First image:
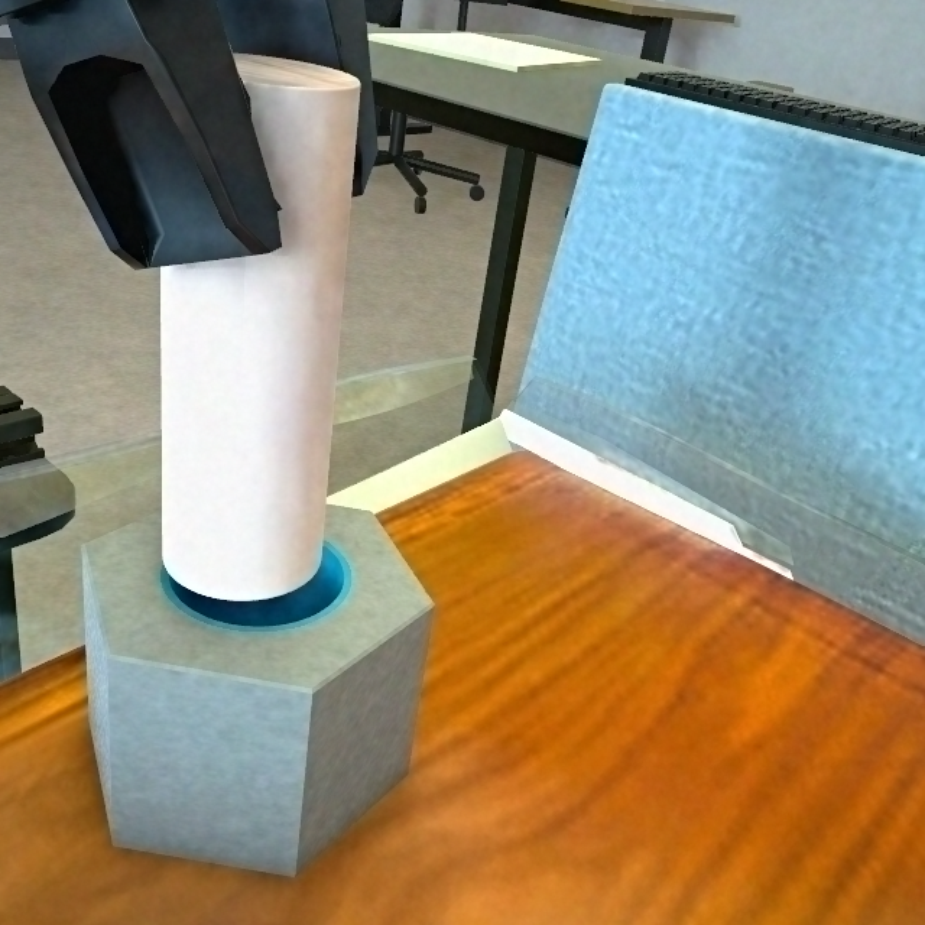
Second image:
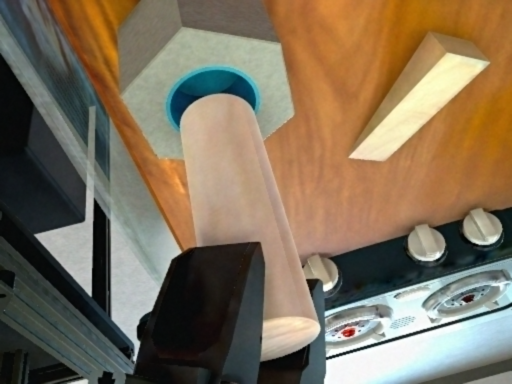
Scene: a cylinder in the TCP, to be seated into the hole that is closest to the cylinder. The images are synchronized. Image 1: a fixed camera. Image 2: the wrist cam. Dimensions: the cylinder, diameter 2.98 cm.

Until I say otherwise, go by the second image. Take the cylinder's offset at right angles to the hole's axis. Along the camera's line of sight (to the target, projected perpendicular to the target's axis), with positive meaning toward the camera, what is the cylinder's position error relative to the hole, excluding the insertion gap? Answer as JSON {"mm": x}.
{"mm": -3.9}
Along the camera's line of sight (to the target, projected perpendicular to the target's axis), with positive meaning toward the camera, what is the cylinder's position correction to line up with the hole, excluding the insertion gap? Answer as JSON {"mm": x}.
{"mm": 3.9}
